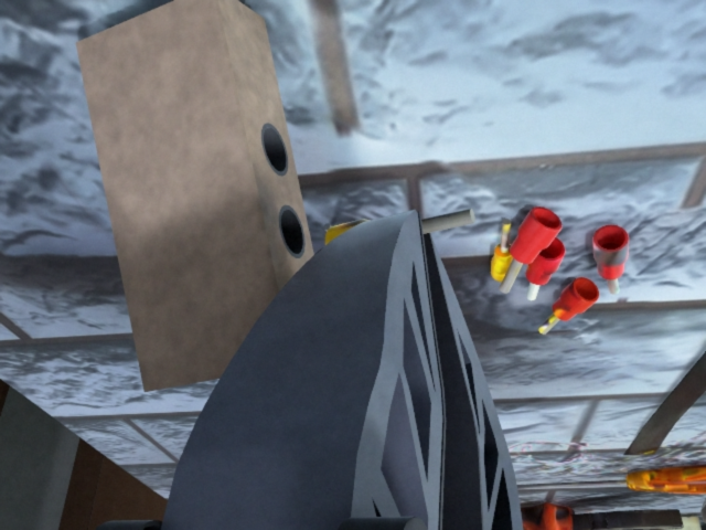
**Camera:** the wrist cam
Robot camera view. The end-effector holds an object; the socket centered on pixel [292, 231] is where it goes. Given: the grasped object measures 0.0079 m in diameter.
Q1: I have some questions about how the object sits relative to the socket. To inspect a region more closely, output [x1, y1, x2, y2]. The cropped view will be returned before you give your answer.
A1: [230, 110, 490, 370]
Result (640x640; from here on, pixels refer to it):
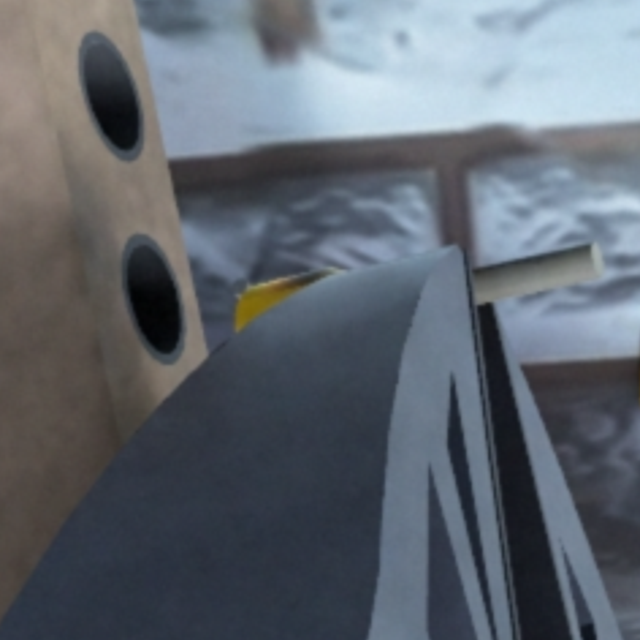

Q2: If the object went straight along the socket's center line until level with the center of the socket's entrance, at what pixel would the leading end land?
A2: [140, 367]

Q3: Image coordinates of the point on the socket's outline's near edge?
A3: [130, 304]

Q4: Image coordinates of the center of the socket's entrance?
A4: [154, 299]

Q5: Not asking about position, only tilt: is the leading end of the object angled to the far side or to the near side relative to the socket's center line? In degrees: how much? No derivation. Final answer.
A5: 7° to the far side

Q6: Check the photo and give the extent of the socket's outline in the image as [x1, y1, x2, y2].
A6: [127, 243, 180, 354]

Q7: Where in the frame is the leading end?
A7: [260, 338]

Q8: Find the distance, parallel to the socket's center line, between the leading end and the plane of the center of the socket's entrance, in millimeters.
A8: 10.6 mm

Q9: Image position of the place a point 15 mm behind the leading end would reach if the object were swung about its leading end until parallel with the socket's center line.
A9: [442, 293]

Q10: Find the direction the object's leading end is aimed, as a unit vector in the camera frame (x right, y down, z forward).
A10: [-0.87, 0.20, 0.45]

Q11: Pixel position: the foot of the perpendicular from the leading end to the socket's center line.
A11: [270, 268]

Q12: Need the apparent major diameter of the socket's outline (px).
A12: 114

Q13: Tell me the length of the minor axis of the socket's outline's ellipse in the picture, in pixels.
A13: 47

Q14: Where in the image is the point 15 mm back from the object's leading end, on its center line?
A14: [435, 295]

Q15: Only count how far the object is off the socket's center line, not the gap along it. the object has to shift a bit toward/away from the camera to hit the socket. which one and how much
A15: away, 5.9 mm

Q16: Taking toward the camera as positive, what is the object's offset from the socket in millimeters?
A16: 5.9 mm

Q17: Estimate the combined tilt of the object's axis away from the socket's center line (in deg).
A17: 7
